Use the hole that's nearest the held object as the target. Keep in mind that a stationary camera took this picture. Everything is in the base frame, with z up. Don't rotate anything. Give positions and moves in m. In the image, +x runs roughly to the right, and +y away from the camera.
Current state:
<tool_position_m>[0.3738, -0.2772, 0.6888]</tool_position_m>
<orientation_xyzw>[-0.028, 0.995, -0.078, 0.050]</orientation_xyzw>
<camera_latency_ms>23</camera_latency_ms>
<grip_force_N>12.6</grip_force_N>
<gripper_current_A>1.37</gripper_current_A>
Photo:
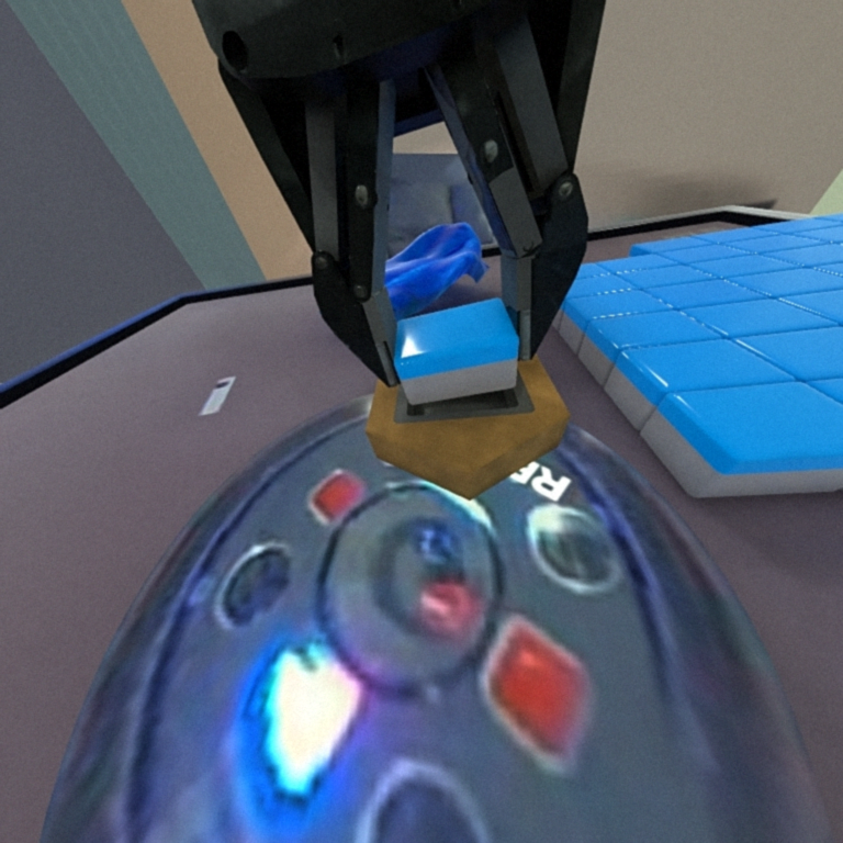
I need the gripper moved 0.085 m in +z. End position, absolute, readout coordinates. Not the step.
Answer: [0.3738, -0.2772, 0.7738]

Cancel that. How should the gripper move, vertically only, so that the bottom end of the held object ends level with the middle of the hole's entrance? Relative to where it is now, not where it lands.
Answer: [0.0000, 0.0000, -0.0086]
